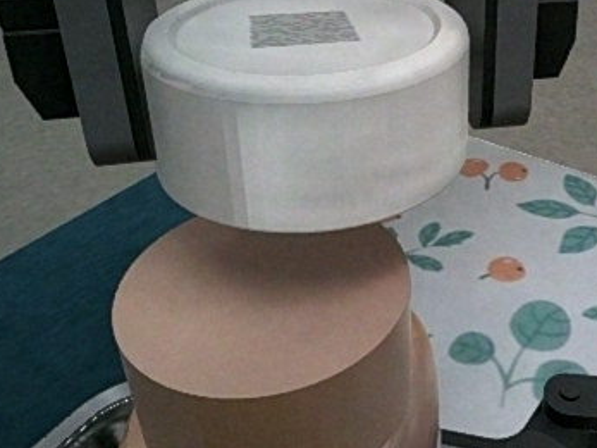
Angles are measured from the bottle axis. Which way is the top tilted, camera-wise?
Away from the camera.
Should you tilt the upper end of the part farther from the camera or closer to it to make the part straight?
closer
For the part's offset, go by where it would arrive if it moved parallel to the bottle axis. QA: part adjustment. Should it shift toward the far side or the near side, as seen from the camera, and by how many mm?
Near side, 13.0 mm
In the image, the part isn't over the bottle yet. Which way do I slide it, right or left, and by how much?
Left, 8.4 mm
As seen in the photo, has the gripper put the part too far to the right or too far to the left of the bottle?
It has put it too far to the right.
